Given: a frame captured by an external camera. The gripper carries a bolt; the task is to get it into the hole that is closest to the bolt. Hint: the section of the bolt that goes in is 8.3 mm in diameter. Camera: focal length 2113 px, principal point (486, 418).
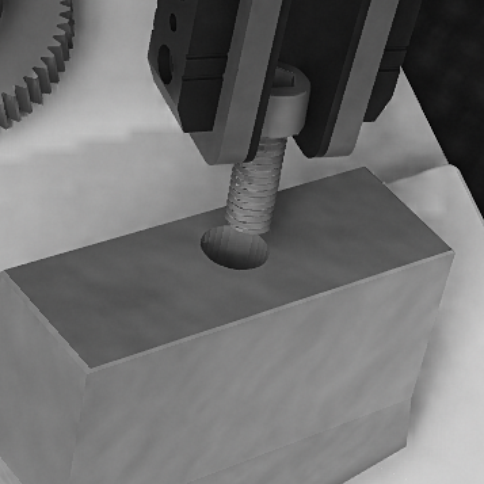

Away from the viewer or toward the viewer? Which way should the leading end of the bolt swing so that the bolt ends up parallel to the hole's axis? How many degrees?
Away, 6°
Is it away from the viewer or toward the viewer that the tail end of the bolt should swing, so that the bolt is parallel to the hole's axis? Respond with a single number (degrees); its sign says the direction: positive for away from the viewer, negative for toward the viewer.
-6
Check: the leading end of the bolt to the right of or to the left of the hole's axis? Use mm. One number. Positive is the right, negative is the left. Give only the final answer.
1.2
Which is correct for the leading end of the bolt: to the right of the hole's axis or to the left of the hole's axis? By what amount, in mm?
Right, 1.2 mm
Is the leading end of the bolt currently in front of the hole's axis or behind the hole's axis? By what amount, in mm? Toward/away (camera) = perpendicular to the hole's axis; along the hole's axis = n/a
Behind, 3.6 mm
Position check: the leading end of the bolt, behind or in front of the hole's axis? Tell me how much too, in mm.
Behind, 3.6 mm
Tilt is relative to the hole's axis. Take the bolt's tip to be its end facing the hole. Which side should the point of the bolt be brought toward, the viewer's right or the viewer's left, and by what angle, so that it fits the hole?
The viewer's left, 2°
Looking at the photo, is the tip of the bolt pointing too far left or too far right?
It's pointing too far right.
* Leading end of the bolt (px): (247, 221)
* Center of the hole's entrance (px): (235, 247)
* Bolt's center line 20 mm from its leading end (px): (265, 120)
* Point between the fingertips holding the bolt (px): (267, 94)
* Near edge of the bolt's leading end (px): (245, 233)
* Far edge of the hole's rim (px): (239, 226)
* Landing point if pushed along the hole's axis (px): (244, 236)
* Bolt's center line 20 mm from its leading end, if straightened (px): (268, 127)
